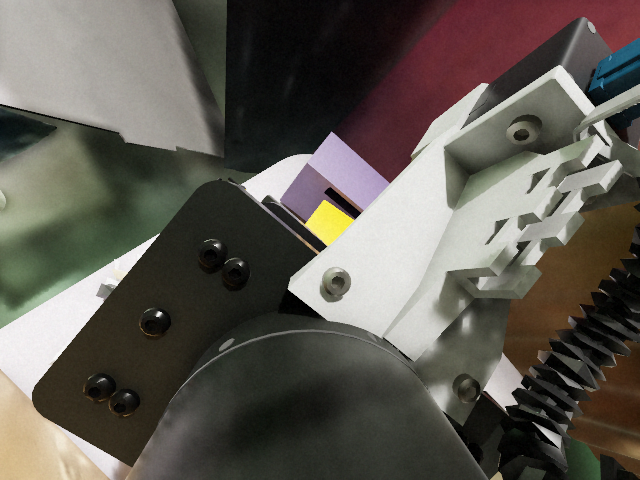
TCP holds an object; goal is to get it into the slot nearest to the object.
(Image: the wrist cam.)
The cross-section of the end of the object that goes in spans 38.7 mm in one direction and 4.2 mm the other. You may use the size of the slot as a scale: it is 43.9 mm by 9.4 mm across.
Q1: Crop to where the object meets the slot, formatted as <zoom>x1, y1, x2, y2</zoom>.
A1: <zoom>290, 160, 400, 270</zoom>
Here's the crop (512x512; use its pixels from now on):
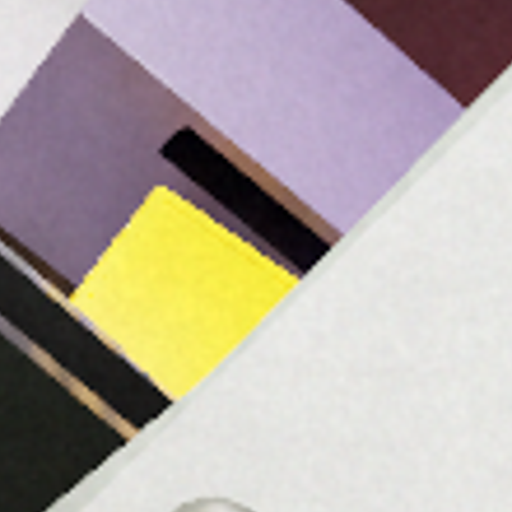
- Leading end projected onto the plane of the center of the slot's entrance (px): [274, 226]
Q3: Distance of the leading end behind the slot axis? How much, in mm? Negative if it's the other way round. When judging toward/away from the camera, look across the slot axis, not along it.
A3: 0.3
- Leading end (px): [257, 257]
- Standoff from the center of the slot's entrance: 7.2 mm
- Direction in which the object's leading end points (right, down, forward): [0.50, -0.71, 0.50]
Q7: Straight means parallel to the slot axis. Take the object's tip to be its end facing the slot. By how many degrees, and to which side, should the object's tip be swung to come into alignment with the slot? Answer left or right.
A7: 3 degrees, left
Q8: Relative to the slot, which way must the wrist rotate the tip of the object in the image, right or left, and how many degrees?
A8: Left, 3 degrees
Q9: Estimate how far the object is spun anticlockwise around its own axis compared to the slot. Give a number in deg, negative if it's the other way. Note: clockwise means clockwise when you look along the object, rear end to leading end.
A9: 12
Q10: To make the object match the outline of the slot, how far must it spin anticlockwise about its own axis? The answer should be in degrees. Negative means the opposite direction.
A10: -12
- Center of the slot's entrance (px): [276, 225]
